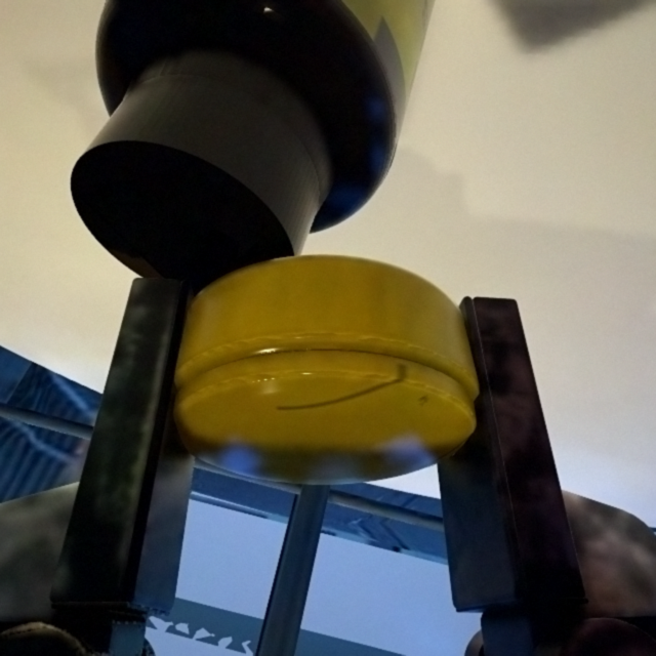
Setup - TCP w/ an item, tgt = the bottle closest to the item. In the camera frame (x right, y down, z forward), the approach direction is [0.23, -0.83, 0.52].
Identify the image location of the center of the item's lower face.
[323, 344]
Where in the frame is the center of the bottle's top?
[185, 239]
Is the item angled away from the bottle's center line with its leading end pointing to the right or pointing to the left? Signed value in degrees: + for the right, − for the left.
-12.8
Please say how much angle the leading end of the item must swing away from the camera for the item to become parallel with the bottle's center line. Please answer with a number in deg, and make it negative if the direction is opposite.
-4.6
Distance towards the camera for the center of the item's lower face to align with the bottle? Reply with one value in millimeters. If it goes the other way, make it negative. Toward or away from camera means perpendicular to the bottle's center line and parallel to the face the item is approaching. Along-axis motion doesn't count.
4
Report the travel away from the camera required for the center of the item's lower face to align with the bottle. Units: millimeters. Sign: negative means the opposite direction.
-4
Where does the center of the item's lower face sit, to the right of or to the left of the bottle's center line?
Right
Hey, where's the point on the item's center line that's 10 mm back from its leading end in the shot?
[323, 408]
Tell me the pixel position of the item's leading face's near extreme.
[377, 259]
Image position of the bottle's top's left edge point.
[69, 193]
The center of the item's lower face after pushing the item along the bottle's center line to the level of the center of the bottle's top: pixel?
[332, 312]
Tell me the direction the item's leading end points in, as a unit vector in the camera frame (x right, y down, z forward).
[0.00, -0.85, 0.53]
